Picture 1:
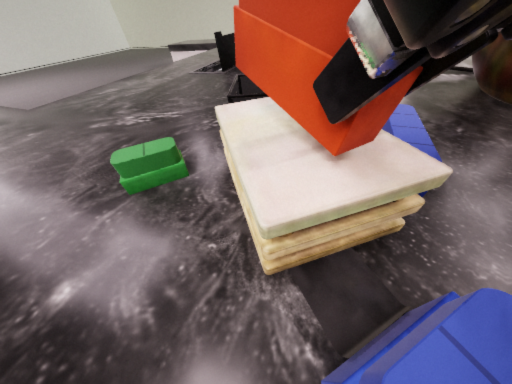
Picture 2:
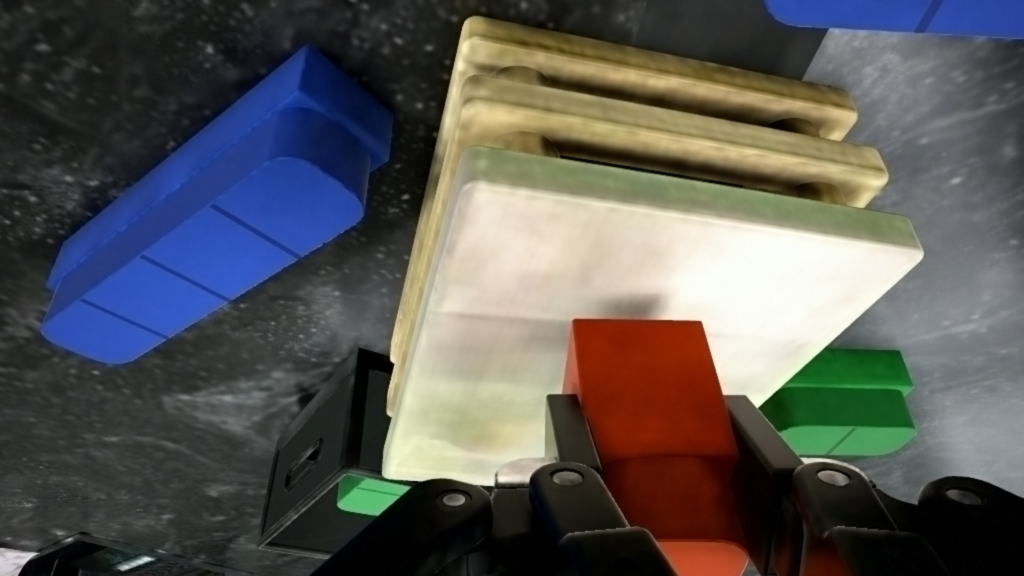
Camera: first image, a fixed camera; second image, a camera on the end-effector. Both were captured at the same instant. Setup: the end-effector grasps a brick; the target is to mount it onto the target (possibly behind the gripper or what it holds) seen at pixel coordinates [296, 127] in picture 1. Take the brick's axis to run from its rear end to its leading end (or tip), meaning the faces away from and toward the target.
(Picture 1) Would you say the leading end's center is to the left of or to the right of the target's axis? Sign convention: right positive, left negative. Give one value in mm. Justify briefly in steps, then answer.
Leading end at [290, 96], target at [296, 127]
Gap along the axis ≈ 21.7 mm
Pushed straight on, it lands at [289, 124]
Its miss has a component of 8.0 px left
Scale that way ≈ 1.27 px/mm
Offset = 8.0 / 1.27 = 6.3 mm
Answer: -6.3
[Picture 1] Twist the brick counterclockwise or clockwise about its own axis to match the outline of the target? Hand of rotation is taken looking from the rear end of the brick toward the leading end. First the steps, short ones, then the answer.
Across its leading end, its midline runs from [272, 100] to [307, 92]
Matched to the target, that would run from [271, 98] to [309, 93]
So it's rolled about 11° counterclockwise
Answer: clockwise
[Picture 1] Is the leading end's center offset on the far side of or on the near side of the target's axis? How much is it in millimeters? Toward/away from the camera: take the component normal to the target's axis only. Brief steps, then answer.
Picture 1: leading end at [290, 96], target at [296, 127]
Picture 2: leading end at [603, 471], target at [593, 392]
Let g be the gap along the axis, d the offset away from picture 1's camera, and s the offset to the right in picture 1
s ≈ -6.3 mm
In picture 1 it looks 21.6 mm out along the axis: 0.9 g + 0.43 d + 0.01 s = 21.6
In picture 2 it looks 0.5 mm across the axis (right is positive): -0.75 d - 0.66 s = 0.5
Solving: g = 21.7 mm, d = 4.9 mm
Answer: 4.9 mm to the far side
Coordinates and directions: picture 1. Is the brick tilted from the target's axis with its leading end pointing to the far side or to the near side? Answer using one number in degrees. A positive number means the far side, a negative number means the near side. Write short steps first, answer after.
If it were straight, the brick would be seen about 72° from end-on
It's seen about 64° from end-on
Its rear end leans 72 - 64 = 8° to the near side, so its leading end points to the far side
Answer: +8
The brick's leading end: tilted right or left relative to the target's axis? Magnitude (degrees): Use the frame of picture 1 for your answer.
8° left
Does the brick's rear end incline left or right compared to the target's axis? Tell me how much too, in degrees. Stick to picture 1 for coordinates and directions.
8° right
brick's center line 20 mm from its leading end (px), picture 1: [297, 64]
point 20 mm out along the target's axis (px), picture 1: [299, 100]
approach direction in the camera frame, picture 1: [0.07, 0.71, 0.70]
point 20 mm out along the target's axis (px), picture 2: [600, 454]
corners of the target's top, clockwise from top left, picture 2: [461, 180], [934, 253], [659, 498], [378, 479]
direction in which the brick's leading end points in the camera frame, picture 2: [-0.02, -0.68, 0.73]
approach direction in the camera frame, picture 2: [-0.03, -0.81, 0.59]
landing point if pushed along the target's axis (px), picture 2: [596, 403]
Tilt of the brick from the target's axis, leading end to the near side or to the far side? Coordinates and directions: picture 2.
far side
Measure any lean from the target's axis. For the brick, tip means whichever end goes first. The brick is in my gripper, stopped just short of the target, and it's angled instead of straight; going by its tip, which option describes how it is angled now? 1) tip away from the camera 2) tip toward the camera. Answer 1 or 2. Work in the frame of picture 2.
1
